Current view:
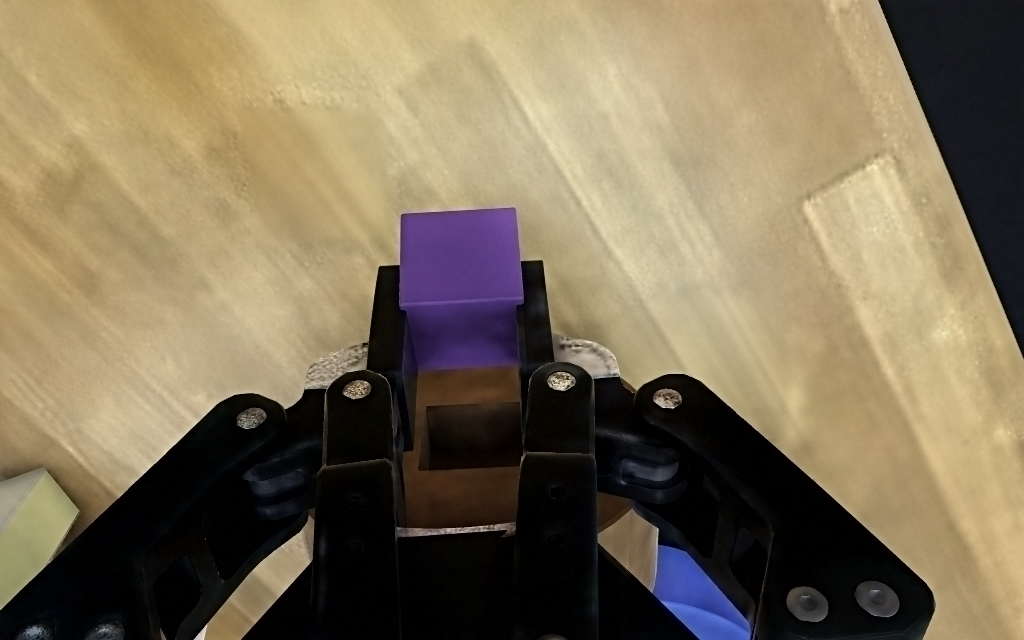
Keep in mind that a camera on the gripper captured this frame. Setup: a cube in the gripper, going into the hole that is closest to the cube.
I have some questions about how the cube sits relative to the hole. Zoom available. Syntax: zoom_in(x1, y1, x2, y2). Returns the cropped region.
zoom_in(290, 150, 670, 530)
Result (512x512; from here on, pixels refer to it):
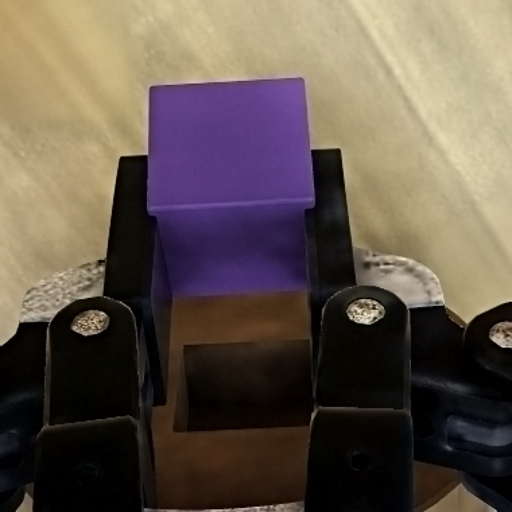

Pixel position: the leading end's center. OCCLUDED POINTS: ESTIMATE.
[237, 233]

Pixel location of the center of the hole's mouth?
[250, 382]

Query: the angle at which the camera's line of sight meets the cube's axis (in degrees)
36

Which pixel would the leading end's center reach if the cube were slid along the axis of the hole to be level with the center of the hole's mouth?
[249, 383]

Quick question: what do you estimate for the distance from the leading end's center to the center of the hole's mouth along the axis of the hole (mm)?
32.1

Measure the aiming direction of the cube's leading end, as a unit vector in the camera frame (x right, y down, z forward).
[0.02, 0.58, 0.81]

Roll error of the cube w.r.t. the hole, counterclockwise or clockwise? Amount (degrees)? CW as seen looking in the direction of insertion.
2° counterclockwise

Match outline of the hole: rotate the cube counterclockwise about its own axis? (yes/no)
no

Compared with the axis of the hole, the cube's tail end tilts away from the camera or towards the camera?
towards

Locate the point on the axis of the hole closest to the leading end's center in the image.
[239, 233]

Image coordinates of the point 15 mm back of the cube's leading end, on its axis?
[232, 180]
